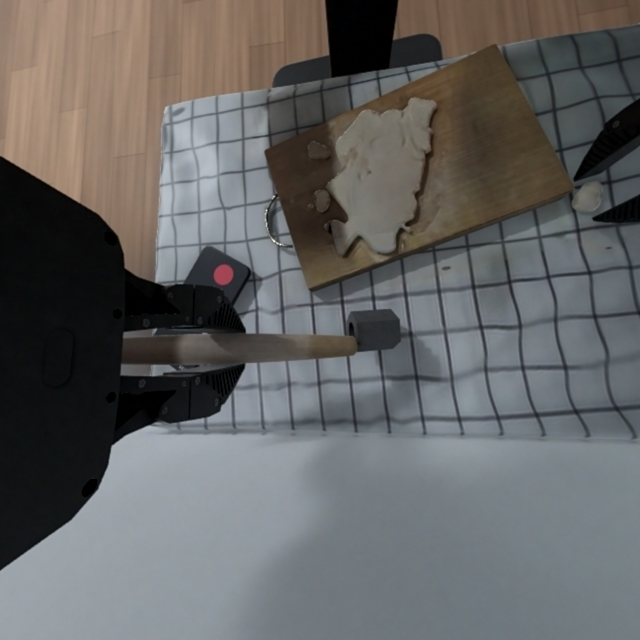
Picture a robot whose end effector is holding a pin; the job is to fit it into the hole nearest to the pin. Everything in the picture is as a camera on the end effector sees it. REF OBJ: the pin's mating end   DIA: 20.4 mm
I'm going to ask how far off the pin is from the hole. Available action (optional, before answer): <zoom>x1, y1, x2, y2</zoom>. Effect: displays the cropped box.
<zoom>280, 290, 380, 390</zoom>
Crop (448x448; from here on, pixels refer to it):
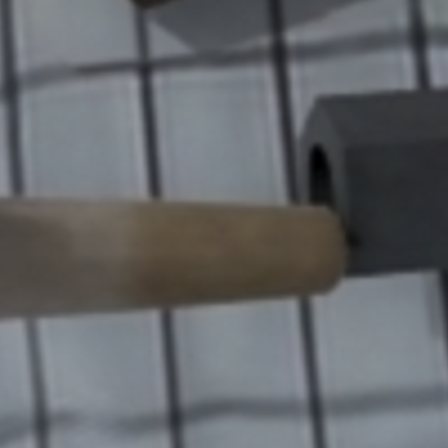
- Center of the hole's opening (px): (320, 189)
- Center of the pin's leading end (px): (339, 250)
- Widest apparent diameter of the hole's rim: 94 px
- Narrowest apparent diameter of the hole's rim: 25 px
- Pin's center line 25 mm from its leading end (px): (222, 252)
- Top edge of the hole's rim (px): (315, 142)
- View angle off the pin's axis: 72°
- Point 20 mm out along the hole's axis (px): (233, 196)
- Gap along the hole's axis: 1.3 mm
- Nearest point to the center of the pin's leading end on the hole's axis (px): (314, 189)
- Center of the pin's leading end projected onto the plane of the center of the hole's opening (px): (345, 250)
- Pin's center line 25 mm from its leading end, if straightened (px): (222, 261)
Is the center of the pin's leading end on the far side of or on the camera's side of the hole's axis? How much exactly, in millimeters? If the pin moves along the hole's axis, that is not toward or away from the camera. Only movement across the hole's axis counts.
Can't tell exactly from this view: somewhere between 22.0 mm to the camera's side and 6.0 mm to the camera's side. A closer look or another angle would help.
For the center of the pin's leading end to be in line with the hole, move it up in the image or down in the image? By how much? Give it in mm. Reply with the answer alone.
13.6 mm up
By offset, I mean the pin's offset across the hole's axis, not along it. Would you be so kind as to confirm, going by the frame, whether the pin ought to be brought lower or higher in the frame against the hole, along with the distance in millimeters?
Higher, 13.6 mm
